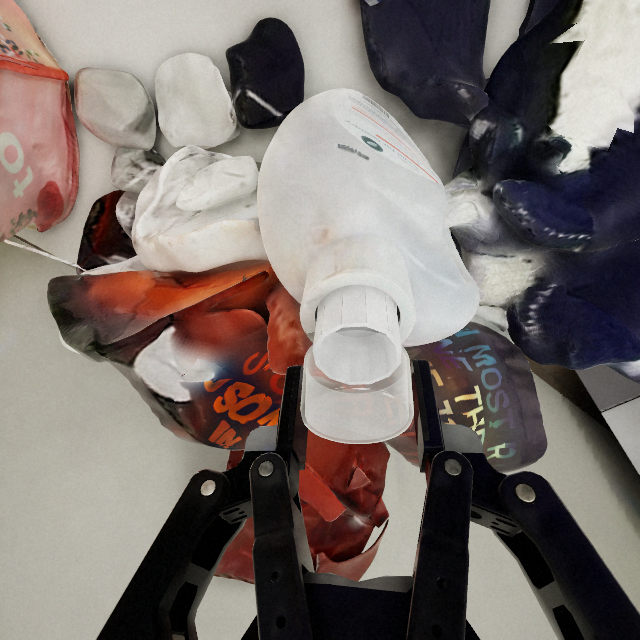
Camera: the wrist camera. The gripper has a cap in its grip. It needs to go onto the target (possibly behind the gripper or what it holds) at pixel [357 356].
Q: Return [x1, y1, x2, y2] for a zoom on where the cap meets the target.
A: [250, 260, 430, 440]
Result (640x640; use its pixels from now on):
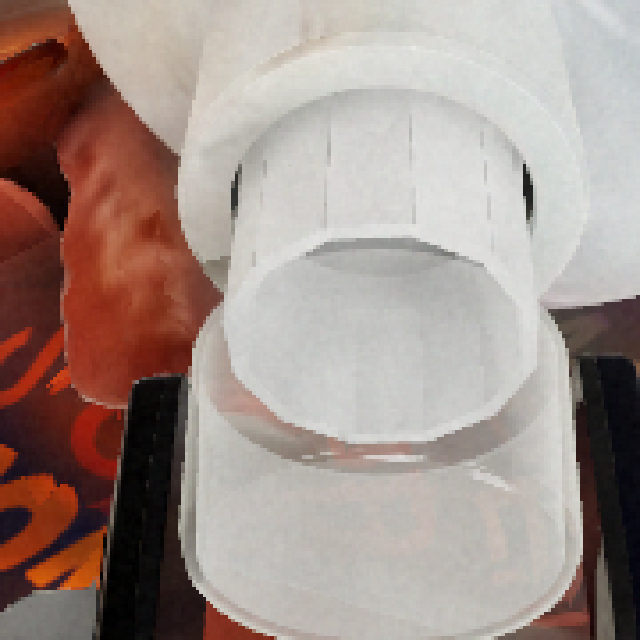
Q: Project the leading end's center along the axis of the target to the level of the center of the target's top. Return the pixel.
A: (377, 344)
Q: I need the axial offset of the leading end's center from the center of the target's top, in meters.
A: 0.005 m
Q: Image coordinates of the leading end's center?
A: (377, 375)
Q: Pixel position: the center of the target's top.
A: (380, 343)
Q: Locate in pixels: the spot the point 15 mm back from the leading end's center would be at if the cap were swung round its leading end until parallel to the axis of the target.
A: (376, 472)
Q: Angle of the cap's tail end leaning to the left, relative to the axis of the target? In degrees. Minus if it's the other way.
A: -1
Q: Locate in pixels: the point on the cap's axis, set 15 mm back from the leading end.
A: (378, 480)
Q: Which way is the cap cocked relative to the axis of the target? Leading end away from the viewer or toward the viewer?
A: Toward
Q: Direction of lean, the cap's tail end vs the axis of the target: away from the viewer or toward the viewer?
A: Away
